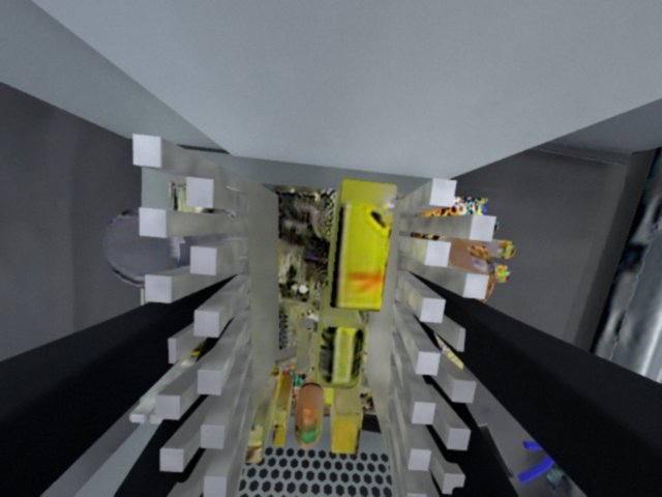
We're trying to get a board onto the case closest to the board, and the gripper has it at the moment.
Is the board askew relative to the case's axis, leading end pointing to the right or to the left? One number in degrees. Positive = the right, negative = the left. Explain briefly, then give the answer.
Leading end at (324, 309)
50 mm back along its center line: (323, 398)
If it were straight, that would be at (325, 396)
The difference has a component of 0.8 px to the left
At about 4.3 px/mm, that's 0.8 / 4.3 = 0.2 mm
Its tail end leans asin(0.2 / 50) = 0° that way
=> 0

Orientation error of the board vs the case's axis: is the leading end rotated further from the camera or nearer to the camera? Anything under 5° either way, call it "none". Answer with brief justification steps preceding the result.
If it were straight, the board would be seen about 23° from end-on
It's seen about 23° from end-on
Its tail end leans 23 - 23 = 0°
=> none

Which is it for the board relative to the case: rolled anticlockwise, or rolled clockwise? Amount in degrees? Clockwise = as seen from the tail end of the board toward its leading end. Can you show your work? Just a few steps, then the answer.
Across its leading end, its midline runs from (175, 302) to (467, 315)
Matched to the case, that would run from (175, 295) to (466, 322)
So it's rolled about 3° anticlockwise
=> Anticlockwise, 3°

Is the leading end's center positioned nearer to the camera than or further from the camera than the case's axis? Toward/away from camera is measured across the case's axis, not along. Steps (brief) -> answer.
Leading end at (324, 309), case at (286, 307)
Gap along the axis ≈ 5.1 mm
Pushed straight on, it lands at (324, 305)
Its miss has a component of 10.4 px nearer to the camera
Scale that way ≈ 1.95 px/mm
Offset = 10.4 / 1.95 = 5.3 mm
=> Nearer

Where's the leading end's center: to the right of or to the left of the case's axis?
Right
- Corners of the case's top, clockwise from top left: (140, 142), (447, 178), (406, 442), (138, 425)
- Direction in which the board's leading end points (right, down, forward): [-0.02, -0.12, 0.99]
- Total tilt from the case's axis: 1°
